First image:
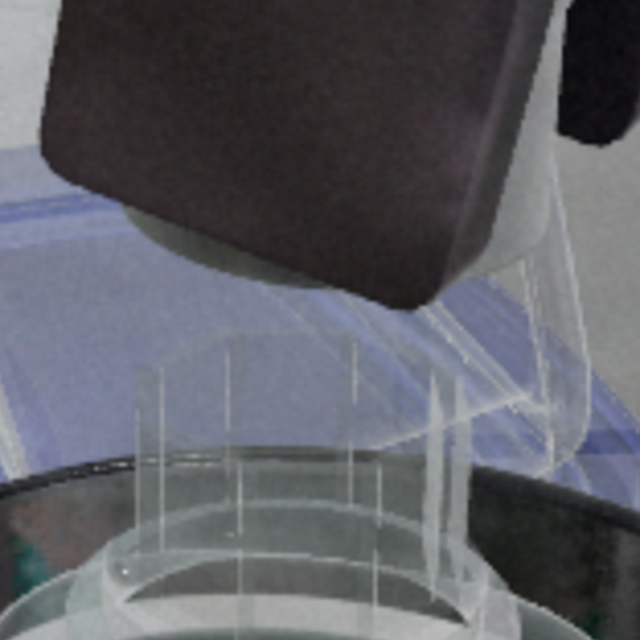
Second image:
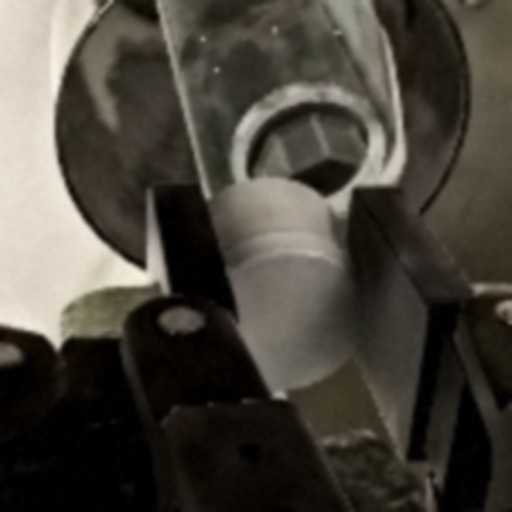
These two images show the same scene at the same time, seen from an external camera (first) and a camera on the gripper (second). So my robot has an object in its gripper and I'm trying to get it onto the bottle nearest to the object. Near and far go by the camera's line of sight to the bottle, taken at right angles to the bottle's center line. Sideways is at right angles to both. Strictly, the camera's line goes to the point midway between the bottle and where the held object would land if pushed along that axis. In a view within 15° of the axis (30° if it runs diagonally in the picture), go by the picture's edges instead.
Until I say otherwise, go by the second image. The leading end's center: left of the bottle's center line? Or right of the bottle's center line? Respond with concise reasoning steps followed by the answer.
Leading end at (260, 245), bottle at (327, 202)
Gap along the axis ≈ 5.8 mm
Pushed straight on, it lands at (253, 222)
Its miss has a component of 75.8 px left
Scale that way ≈ 6.84 px/mm
Offset = 75.8 / 6.84 = 11.1 mm
Final answer: left
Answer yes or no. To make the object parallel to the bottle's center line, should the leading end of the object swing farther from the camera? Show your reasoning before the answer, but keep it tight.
Leading end at (260, 245)
10 mm back along its center line: (272, 287)
If it were straight, that would be at (273, 288)
The difference has a component of 1.6 px closer to the camera
At about 5.71 px/mm, that's 1.6 / 5.71 = 0.3 mm
Its rear end leans asin(0.3 / 10) = 2° that way, so its leading end points farther from the camera
Final answer: no
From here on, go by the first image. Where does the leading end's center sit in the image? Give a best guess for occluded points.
(332, 205)
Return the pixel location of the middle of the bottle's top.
(301, 394)
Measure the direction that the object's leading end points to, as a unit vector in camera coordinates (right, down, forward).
[-0.07, 0.87, 0.49]
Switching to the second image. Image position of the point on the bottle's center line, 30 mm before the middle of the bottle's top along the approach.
(376, 334)
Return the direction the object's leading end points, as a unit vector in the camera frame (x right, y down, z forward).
[-0.01, -0.53, 0.85]
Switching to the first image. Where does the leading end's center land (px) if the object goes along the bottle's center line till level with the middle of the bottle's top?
(328, 304)
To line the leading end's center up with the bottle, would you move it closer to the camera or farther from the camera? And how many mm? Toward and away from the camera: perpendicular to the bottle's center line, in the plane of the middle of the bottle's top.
11.0 mm closer
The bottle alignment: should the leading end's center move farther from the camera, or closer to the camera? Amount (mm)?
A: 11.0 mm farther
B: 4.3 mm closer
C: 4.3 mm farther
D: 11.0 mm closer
D
